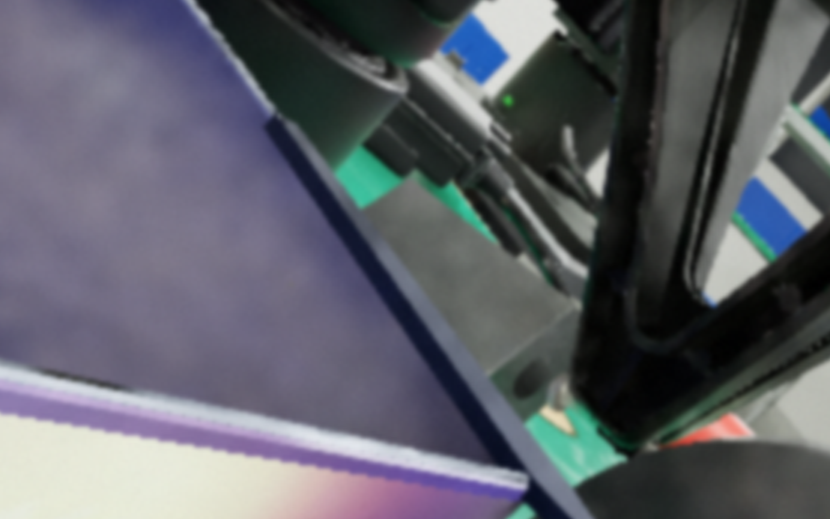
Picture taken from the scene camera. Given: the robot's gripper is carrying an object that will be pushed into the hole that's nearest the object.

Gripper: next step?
Swing the object's tail end 2° toward the bottom of the picture and 3° toward the viewer, pivoting on its leading end. Shift the object 1.3 mm toward the bottom of the picture and 1.0 mm away from the viewer. Then push it straight in.
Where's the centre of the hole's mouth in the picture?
(532, 378)
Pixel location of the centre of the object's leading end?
(555, 385)
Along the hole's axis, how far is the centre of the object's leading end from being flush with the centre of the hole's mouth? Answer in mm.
3.8 mm
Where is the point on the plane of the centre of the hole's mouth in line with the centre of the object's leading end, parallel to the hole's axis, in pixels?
(535, 369)
